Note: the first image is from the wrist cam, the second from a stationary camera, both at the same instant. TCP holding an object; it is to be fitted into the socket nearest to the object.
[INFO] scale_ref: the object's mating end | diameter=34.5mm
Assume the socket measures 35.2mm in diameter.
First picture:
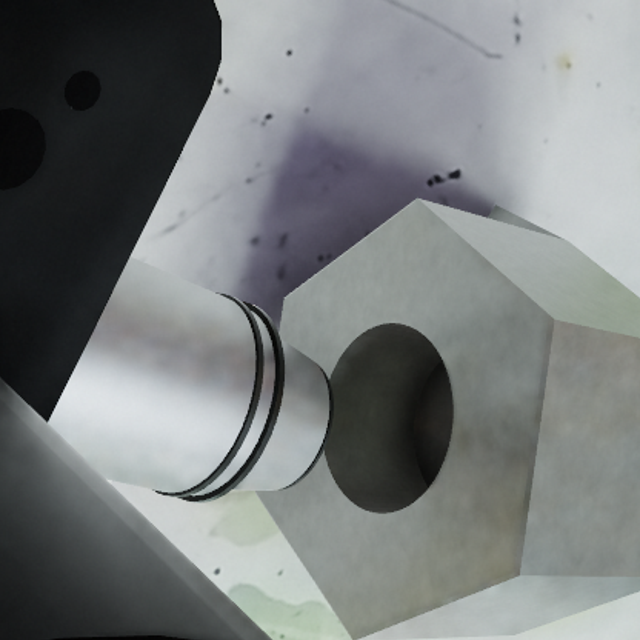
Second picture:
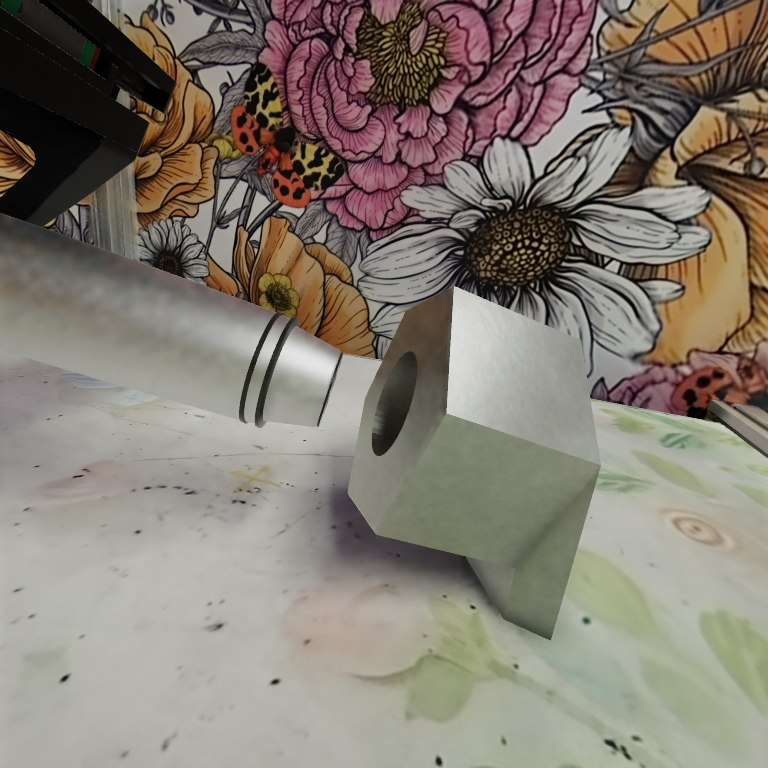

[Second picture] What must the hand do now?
Swing the object's tail end 9 deg towards the camera, pivoting on its leading end. Shift the object 2 mm up in the image and 3 mm away from the camera. Then guide it straight in.

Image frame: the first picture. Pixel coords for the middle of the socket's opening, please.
(383, 417)

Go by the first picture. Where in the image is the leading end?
(287, 423)

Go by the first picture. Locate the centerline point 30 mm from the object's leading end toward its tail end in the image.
(149, 379)

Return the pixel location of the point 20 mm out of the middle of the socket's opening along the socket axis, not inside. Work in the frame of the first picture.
(300, 407)

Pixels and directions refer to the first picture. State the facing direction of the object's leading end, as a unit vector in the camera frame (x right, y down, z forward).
[0.75, 0.31, 0.59]

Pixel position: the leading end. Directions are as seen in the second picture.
(331, 390)

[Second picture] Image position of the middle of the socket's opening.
(392, 402)

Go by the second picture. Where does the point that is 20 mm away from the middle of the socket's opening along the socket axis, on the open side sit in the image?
(334, 383)

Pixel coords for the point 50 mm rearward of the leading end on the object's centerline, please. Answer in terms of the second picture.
(167, 336)

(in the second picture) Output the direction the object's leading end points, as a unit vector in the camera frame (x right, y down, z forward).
[0.94, 0.32, 0.10]

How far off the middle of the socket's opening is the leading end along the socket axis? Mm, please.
21 mm

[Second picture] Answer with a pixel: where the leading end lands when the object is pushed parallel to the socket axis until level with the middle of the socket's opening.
(393, 410)

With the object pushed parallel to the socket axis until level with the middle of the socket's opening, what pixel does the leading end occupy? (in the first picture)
(372, 432)
